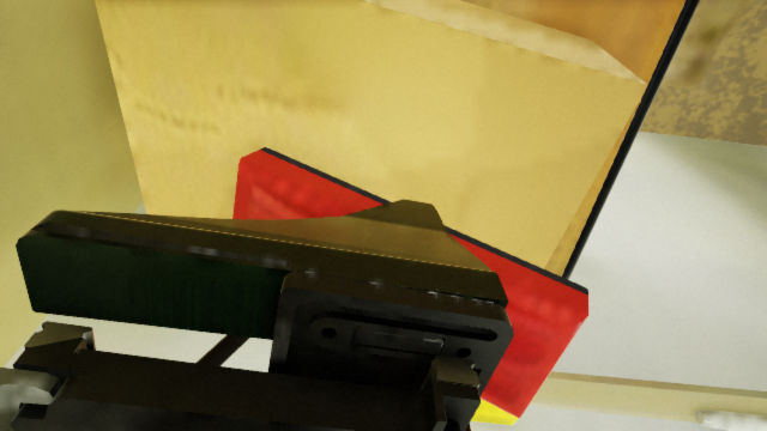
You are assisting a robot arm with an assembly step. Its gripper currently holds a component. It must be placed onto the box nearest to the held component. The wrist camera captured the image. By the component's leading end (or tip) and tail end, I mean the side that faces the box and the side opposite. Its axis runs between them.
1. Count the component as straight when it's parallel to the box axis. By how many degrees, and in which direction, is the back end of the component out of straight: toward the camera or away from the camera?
9°, toward the camera

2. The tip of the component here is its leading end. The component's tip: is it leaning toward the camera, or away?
away

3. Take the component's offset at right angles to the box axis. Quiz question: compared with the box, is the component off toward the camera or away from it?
Away from it

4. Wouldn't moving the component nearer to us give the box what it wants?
Yes

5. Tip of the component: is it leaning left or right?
Right.

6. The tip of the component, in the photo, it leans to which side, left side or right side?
right

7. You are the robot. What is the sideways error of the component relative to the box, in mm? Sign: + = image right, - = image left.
+24.0 mm

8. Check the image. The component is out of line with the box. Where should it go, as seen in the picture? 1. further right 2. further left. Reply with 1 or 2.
2

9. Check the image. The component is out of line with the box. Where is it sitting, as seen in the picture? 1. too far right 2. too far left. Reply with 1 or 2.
1
